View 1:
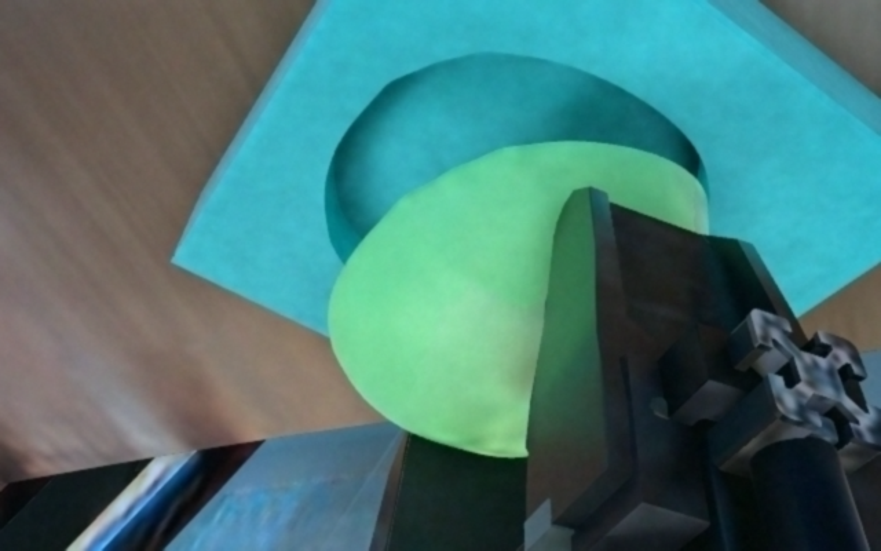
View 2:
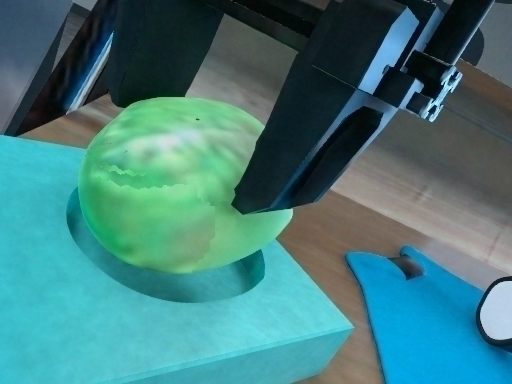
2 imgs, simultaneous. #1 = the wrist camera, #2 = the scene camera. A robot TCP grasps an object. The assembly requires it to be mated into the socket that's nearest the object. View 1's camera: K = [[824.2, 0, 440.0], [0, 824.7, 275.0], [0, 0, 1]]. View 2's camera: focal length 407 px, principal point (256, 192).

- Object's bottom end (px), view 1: (517, 273)
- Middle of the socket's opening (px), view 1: (511, 219)
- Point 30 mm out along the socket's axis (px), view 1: (511, 344)
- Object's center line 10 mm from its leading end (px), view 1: (538, 320)
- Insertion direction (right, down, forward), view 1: [0.06, -0.69, 0.72]
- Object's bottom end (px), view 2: (189, 194)
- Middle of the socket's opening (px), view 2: (172, 229)
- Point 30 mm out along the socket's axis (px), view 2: (210, 150)
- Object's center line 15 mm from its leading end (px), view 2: (193, 154)
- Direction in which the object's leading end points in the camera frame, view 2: [-0.17, 0.76, 0.62]
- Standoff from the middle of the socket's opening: 14.3 mm
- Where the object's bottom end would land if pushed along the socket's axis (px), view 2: (172, 231)
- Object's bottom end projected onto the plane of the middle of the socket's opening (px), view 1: (516, 218)

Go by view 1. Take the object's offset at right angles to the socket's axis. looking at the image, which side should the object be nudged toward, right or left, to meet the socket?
left

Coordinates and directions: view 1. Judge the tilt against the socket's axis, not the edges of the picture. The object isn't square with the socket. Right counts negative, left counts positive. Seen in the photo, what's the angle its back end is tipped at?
-20°

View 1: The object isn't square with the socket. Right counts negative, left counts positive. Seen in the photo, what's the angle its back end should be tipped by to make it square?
20°

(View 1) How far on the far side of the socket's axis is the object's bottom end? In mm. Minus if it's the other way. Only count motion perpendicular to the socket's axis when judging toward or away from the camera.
-0.3

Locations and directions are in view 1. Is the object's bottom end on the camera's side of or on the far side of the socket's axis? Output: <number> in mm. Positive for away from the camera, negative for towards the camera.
-0.3

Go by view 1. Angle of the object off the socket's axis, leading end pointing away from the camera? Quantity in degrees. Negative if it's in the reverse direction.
-11

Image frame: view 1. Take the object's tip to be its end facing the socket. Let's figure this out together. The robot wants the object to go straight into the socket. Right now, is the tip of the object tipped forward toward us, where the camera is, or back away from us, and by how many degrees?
Forward toward us, 11 degrees.

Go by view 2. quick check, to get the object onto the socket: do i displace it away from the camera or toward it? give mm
away from the camera, 0.9 mm

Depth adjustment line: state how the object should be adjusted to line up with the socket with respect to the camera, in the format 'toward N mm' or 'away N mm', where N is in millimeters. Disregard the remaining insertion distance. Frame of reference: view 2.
away 0.9 mm
